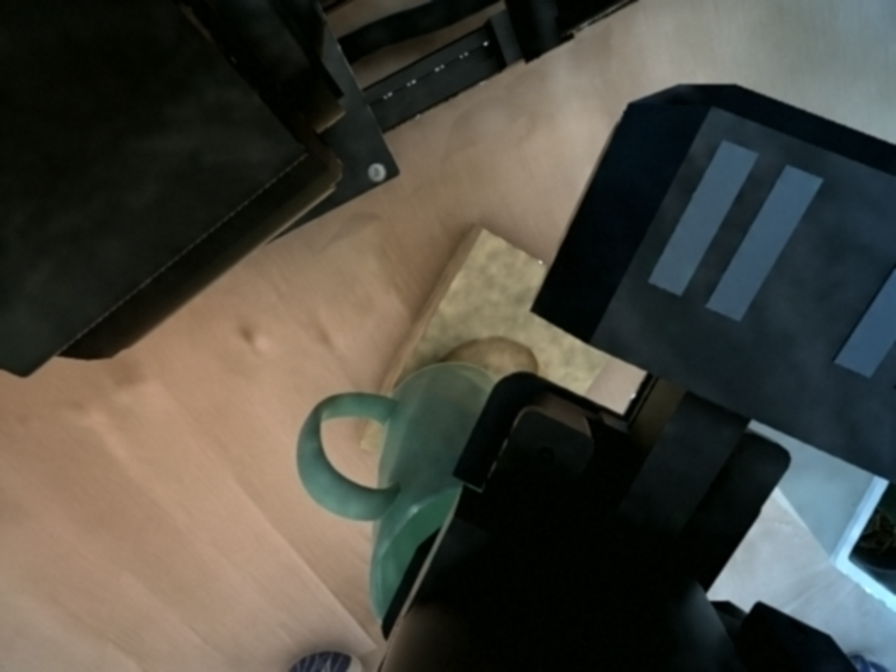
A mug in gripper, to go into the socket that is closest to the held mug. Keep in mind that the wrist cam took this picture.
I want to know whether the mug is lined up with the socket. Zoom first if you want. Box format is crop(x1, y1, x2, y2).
crop(290, 250, 660, 620)
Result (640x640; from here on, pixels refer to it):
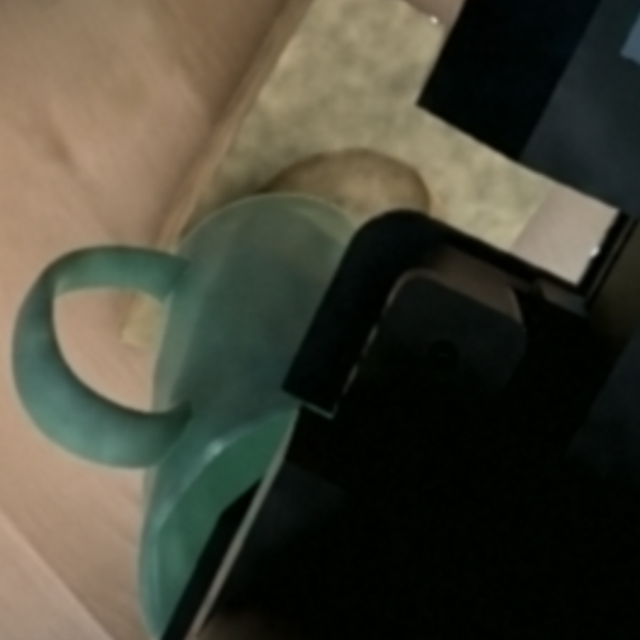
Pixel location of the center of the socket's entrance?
(341, 252)
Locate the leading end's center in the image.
(273, 291)
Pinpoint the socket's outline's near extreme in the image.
(306, 155)
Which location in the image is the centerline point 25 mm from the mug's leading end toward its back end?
(287, 338)
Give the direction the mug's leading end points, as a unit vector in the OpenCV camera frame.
[-0.16, -0.36, 0.92]
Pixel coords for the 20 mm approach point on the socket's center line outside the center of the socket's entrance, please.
(356, 284)
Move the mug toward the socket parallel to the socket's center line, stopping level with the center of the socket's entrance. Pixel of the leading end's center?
(268, 276)
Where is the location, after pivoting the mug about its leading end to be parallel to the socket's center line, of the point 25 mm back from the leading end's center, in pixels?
(286, 337)
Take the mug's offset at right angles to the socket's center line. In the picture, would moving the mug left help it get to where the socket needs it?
No
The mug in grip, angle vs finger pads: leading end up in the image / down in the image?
up
